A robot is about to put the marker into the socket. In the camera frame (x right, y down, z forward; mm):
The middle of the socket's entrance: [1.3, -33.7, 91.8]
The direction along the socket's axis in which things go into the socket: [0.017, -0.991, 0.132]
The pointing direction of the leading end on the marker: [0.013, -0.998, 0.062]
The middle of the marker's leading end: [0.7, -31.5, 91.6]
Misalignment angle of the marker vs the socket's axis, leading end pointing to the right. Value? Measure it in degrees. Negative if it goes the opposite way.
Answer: -0.2

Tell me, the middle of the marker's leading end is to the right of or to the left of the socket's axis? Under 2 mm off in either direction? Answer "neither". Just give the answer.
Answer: neither

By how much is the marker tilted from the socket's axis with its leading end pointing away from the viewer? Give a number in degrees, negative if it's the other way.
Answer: -4.0
